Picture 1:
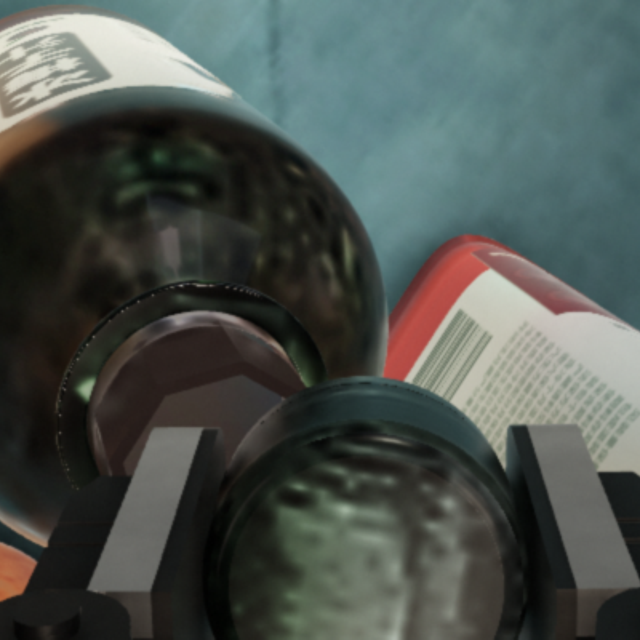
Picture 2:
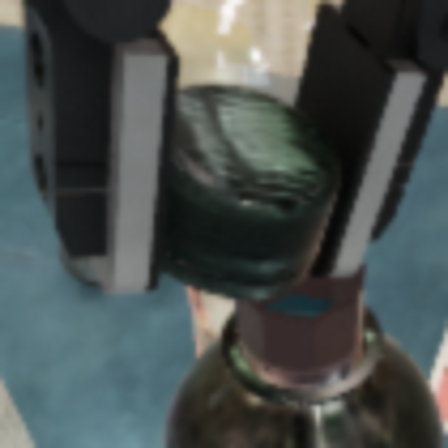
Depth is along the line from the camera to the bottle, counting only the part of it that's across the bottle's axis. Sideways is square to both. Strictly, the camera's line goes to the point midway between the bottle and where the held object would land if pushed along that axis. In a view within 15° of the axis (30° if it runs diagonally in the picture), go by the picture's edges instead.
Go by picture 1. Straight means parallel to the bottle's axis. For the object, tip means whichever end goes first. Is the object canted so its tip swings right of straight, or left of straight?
Right
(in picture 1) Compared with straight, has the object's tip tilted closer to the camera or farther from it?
Farther from the camera.
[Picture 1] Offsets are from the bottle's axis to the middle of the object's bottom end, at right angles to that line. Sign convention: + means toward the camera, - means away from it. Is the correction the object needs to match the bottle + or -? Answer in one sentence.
The correction is +.
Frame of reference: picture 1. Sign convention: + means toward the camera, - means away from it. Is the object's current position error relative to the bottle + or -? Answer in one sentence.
The error is -.
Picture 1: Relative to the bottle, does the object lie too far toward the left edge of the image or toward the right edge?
It lies too far toward the right edge.
